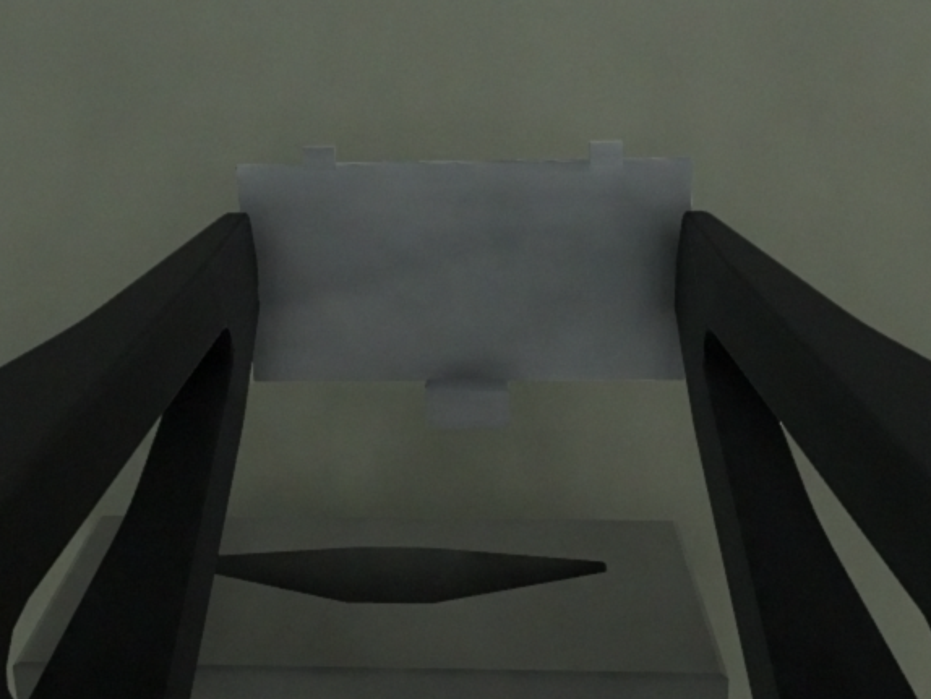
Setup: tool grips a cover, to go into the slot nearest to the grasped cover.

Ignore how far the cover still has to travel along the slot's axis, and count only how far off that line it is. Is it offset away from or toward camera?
Toward
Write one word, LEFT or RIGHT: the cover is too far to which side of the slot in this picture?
RIGHT
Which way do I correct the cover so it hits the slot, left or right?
left
